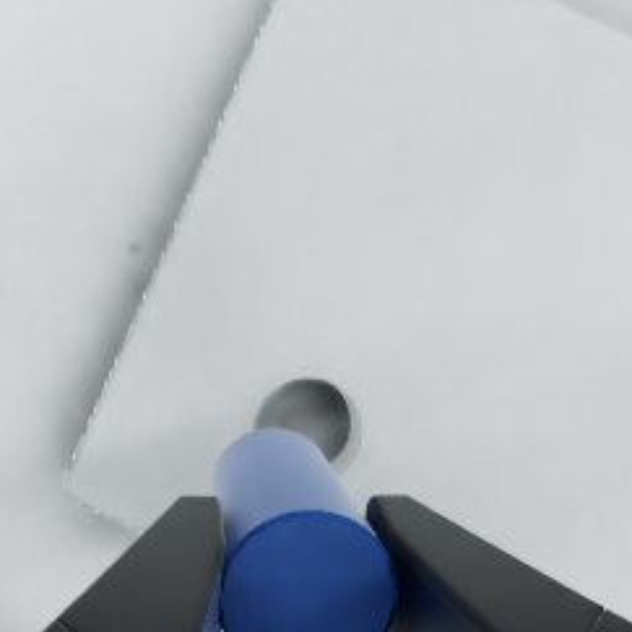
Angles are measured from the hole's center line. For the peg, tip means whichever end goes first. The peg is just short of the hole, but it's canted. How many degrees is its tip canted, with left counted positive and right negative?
+2°
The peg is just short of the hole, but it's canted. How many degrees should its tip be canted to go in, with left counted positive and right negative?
-2°
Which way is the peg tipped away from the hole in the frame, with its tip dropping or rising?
rising
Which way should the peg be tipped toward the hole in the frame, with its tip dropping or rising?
dropping
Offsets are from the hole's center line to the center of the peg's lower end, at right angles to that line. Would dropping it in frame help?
No
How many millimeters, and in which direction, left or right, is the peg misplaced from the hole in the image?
7 mm, left
